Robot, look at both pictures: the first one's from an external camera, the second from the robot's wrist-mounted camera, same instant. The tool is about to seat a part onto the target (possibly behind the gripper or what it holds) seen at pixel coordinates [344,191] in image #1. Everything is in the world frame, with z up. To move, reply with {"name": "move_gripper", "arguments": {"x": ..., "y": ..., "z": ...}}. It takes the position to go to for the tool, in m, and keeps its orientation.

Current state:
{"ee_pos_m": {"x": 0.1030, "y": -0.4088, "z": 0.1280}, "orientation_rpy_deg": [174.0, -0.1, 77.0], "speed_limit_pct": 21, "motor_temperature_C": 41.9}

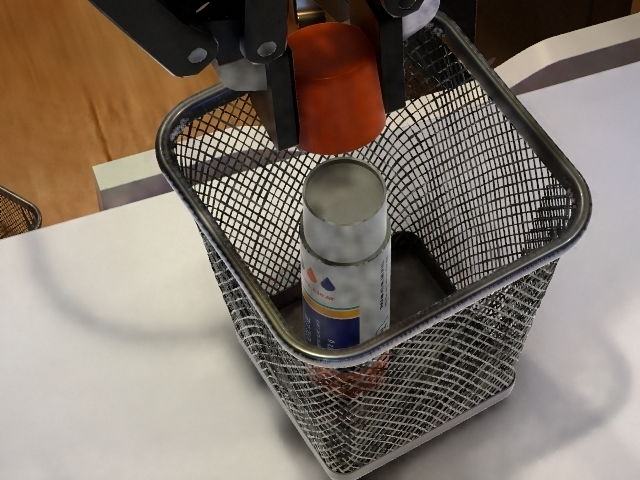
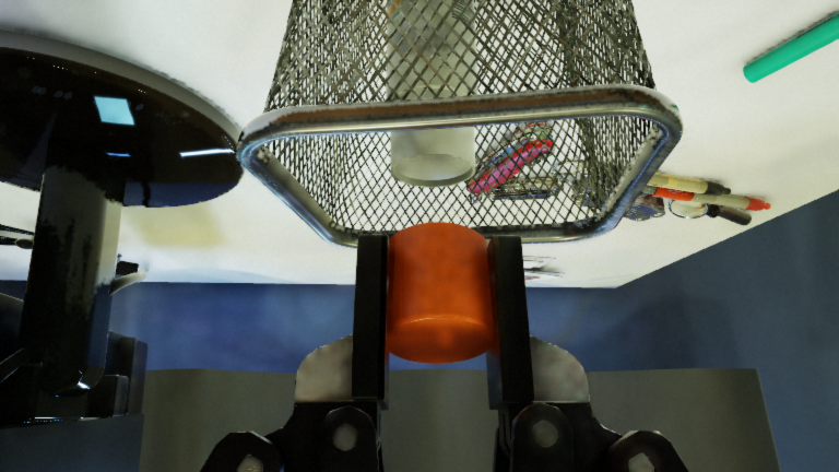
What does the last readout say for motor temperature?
41.9 C
